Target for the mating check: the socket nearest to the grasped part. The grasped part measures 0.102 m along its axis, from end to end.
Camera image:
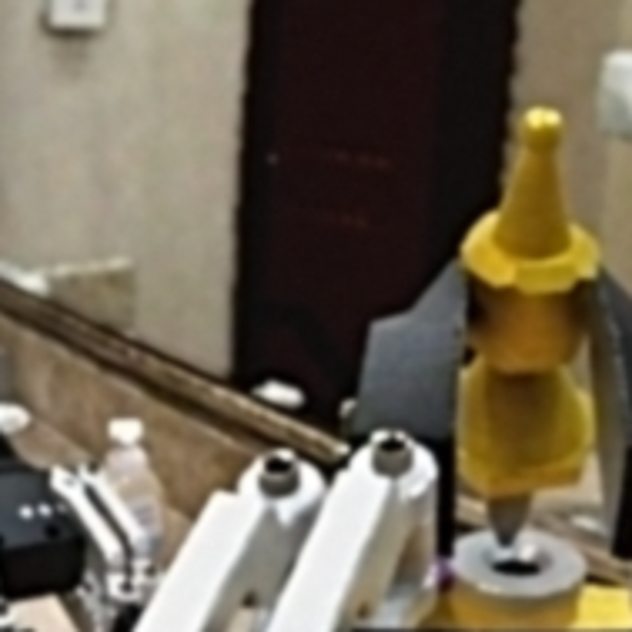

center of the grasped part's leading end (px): [505, 542]
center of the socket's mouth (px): [517, 559]
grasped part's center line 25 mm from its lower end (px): [511, 463]
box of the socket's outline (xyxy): [483, 544, 550, 575]
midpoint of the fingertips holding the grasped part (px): [526, 272]
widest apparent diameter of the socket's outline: 68 px
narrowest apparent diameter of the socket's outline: 31 px
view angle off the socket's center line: 62 degrees
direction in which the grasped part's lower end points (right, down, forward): [-0.09, 0.79, 0.61]
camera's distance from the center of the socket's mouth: 22.3 cm
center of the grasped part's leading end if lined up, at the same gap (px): [518, 543]
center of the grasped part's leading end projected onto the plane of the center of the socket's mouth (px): [503, 557]
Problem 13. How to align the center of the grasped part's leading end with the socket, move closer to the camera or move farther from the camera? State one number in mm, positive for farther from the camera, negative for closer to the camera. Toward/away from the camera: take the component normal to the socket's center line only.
0
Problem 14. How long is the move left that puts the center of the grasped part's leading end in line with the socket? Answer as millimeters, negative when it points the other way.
-3
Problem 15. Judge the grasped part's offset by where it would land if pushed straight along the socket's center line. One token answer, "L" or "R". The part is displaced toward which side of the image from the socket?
L
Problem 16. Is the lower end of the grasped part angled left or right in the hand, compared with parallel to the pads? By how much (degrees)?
1 degree left
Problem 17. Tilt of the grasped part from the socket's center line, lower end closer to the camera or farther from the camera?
farther
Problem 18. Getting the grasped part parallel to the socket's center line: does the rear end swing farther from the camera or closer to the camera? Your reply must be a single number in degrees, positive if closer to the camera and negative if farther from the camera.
-24
